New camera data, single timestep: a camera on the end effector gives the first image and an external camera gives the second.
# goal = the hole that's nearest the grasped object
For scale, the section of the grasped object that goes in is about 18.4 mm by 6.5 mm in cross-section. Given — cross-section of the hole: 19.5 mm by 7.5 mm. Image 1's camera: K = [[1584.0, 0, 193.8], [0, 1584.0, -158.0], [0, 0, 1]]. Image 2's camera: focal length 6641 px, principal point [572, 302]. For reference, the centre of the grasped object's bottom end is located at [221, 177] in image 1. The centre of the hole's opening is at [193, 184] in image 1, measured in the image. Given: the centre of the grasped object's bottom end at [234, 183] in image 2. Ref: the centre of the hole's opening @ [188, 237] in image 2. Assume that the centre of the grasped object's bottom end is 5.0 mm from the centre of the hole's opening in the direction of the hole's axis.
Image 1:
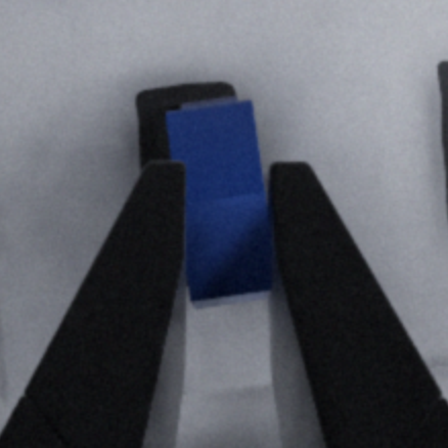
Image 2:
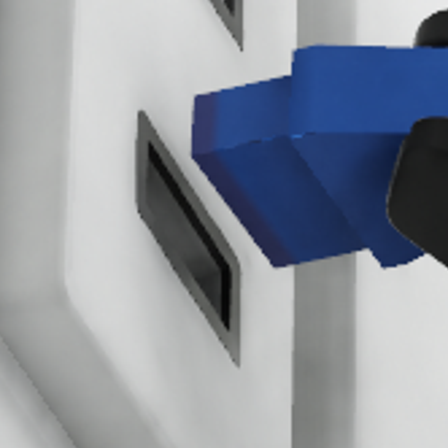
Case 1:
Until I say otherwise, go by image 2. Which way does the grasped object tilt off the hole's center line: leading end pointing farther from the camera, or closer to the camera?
farther
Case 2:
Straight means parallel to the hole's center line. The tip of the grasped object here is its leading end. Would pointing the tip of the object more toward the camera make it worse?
No
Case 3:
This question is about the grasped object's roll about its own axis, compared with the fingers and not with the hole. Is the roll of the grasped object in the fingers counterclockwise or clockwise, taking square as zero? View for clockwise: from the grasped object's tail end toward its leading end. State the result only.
counterclockwise
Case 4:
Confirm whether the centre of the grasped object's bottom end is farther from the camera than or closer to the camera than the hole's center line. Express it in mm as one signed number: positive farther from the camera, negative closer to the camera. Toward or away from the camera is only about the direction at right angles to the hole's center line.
0.7
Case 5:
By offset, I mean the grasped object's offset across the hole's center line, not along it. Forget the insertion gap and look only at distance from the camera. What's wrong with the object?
Too far from the camera.
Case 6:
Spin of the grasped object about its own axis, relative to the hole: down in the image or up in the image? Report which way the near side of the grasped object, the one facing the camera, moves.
down
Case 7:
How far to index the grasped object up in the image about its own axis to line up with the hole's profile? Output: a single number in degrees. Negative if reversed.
4
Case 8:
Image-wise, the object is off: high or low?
High
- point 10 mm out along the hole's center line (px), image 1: [198, 209]
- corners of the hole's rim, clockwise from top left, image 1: [154, 106], [217, 100], [231, 262], [168, 268]
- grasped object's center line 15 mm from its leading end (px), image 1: [224, 214]
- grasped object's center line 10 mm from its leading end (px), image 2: [340, 160]
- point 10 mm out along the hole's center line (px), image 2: [296, 211]
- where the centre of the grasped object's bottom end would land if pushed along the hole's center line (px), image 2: [181, 196]
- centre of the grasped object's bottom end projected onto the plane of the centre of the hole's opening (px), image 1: [218, 166]
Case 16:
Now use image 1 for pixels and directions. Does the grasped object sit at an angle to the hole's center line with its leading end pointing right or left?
right
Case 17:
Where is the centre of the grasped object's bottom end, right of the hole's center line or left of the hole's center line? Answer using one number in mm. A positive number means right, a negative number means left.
3.4
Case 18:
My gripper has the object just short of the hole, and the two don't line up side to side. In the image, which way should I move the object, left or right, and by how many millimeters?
Left, 3.4 mm
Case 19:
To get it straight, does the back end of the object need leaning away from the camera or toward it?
Away from the camera
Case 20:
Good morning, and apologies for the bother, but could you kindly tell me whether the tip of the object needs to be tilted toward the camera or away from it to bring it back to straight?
Toward
